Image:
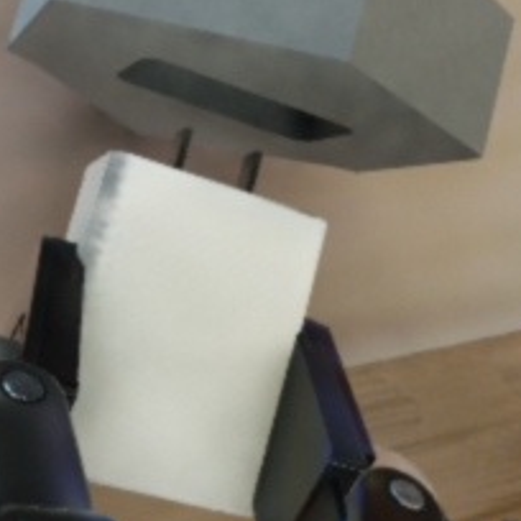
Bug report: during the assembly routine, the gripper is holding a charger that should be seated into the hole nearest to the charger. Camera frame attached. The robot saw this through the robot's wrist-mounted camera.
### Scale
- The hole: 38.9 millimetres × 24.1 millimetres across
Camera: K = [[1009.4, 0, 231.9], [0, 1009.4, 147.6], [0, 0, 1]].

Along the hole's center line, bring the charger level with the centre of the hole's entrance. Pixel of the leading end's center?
(231, 98)

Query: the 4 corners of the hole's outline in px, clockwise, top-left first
(110, 76), (148, 54), (361, 132), (301, 143)

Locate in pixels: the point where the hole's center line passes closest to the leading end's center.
(220, 146)

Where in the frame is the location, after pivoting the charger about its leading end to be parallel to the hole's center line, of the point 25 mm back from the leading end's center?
(179, 286)

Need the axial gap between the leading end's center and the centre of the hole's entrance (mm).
8

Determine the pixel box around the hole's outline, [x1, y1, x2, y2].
[110, 54, 361, 143]

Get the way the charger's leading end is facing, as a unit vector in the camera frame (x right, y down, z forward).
[0.25, -0.94, 0.23]

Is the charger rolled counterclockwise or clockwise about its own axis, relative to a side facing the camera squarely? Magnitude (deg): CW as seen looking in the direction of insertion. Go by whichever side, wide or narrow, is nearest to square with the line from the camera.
16 degrees clockwise

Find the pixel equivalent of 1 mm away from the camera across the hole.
1.3

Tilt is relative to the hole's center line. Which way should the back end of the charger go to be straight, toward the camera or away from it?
Away from the camera, by 3°.

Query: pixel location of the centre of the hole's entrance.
(232, 103)

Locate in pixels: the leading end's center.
(219, 142)
